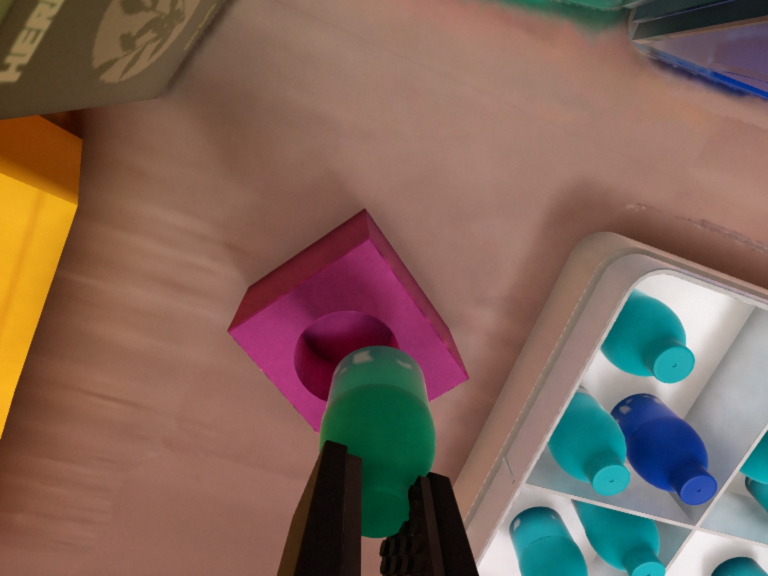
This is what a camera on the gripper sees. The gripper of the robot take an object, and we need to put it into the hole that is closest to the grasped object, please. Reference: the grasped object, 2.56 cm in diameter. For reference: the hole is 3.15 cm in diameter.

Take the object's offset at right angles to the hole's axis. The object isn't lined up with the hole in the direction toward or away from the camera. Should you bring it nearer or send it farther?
Farther
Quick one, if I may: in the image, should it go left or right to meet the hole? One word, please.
left
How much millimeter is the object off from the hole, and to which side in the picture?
8.1 mm to the right
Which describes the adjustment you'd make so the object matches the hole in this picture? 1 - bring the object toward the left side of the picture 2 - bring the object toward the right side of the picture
1
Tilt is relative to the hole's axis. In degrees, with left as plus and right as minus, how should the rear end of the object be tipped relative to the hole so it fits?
-3.9°
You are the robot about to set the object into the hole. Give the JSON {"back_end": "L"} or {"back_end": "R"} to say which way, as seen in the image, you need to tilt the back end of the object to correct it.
{"back_end": "R"}
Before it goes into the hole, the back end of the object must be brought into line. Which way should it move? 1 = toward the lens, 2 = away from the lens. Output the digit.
1
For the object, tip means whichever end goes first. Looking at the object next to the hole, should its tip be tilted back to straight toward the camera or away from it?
Its tip should be tilted back away from the camera.
